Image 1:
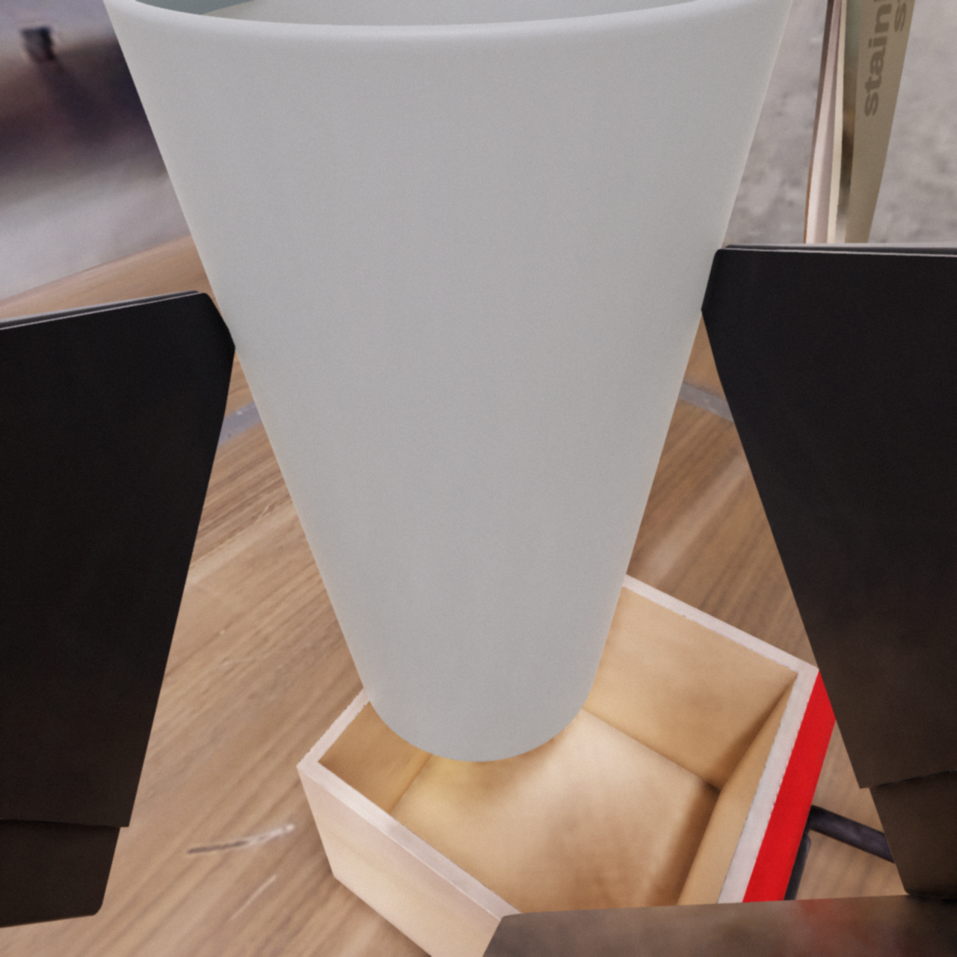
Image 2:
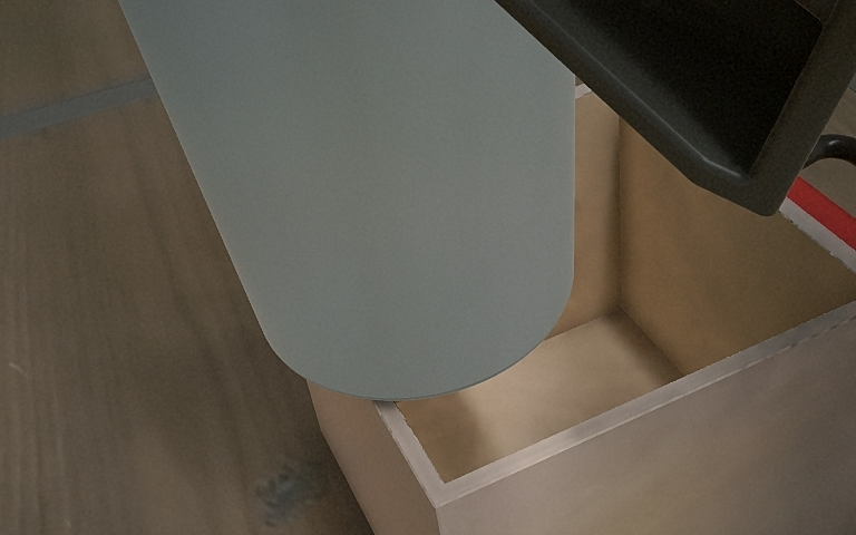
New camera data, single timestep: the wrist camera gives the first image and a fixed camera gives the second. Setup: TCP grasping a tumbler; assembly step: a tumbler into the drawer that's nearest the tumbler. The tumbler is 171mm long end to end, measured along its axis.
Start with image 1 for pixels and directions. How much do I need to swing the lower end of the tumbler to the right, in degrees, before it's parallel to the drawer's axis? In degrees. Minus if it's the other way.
-3.0
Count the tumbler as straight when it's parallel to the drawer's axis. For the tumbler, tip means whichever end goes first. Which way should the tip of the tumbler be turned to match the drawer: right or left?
Left
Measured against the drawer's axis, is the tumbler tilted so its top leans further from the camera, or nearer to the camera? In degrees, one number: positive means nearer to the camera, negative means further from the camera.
1.4
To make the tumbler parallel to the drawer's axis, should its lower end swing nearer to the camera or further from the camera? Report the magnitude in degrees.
1.4° nearer
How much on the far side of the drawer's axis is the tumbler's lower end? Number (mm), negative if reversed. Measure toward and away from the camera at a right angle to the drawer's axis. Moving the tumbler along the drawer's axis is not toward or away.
14.1
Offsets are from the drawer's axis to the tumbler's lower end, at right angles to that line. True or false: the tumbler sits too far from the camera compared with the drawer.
True
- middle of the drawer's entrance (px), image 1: [572, 714]
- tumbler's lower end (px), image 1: [478, 647]
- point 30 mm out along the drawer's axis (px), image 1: [587, 658]
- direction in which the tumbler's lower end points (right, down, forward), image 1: [0.02, 0.72, 0.70]
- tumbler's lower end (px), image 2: [415, 281]
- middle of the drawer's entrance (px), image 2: [548, 245]
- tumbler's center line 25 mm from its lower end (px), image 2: [397, 197]
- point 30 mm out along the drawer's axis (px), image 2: [541, 140]
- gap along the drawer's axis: 3.9 mm
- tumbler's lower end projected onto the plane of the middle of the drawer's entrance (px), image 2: [417, 293]
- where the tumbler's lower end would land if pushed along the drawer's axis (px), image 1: [477, 654]
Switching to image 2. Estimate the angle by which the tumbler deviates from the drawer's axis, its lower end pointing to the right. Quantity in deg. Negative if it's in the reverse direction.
1.1
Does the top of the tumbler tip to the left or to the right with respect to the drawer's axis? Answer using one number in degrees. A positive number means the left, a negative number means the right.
1.1
